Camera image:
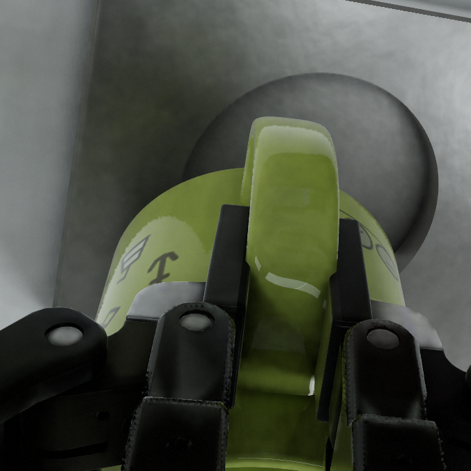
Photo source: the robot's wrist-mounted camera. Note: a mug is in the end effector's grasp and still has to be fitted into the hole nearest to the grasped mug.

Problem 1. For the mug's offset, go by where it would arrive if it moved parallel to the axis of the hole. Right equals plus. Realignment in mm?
25.0 mm

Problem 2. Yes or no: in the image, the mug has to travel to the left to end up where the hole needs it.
No

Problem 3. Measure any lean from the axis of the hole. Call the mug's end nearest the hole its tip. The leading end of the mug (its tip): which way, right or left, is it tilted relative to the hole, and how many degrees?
Right, 11°

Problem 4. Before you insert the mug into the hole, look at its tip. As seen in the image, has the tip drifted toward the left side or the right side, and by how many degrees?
The right side, 11 degrees

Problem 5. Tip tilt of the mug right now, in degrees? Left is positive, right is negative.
-11°

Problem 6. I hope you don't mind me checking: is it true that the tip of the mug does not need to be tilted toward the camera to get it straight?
Yes

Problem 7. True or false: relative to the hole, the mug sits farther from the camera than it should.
True
